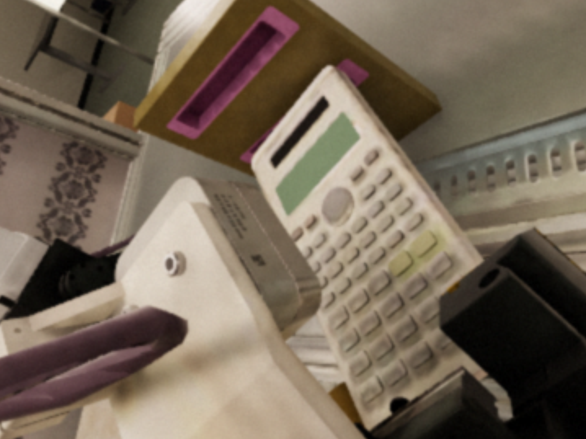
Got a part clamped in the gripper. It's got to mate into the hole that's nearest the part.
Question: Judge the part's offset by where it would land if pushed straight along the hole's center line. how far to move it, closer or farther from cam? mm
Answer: farther, 13.9 mm
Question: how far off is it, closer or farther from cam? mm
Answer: closer, 13.9 mm
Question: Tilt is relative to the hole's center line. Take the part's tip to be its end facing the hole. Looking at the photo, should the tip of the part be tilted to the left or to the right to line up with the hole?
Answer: To the right.
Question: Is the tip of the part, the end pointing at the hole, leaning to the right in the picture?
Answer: No
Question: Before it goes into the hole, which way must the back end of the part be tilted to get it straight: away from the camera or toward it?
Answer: The back end must be tilted 4° away from the camera.
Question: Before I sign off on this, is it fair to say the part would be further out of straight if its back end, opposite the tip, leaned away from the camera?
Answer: No
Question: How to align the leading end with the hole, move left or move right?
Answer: right
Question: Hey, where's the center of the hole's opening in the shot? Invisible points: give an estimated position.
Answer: (299, 119)
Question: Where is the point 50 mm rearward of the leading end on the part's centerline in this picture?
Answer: (324, 171)
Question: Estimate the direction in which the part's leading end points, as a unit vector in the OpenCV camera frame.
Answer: [-0.33, -0.68, 0.65]
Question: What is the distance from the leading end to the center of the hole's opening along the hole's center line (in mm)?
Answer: 9.9 mm
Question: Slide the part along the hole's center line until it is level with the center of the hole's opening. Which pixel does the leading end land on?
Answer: (291, 105)
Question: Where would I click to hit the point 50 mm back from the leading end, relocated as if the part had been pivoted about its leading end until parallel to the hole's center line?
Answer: (305, 181)
